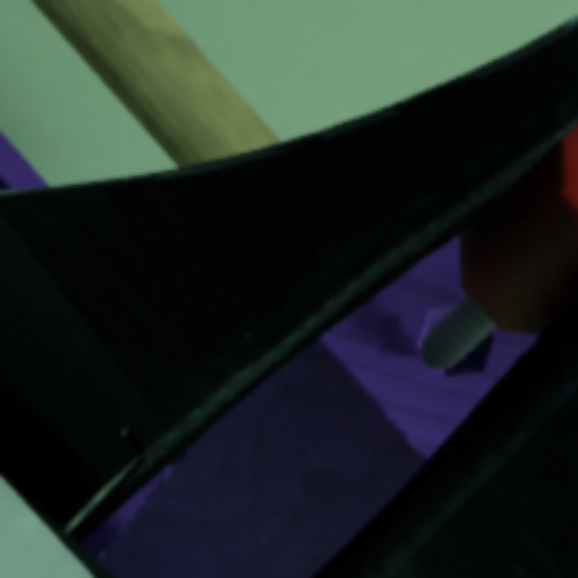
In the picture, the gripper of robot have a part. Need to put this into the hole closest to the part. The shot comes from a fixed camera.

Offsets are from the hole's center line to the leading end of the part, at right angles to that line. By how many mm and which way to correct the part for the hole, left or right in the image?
3.1 mm right
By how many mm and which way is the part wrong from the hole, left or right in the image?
3.1 mm left
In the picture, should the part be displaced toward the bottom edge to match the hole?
No
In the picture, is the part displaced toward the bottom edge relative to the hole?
Yes
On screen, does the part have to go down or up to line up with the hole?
Up
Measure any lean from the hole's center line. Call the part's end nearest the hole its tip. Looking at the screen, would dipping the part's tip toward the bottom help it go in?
No
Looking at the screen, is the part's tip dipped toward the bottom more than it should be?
Yes
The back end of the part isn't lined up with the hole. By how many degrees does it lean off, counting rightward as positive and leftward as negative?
+4.1°
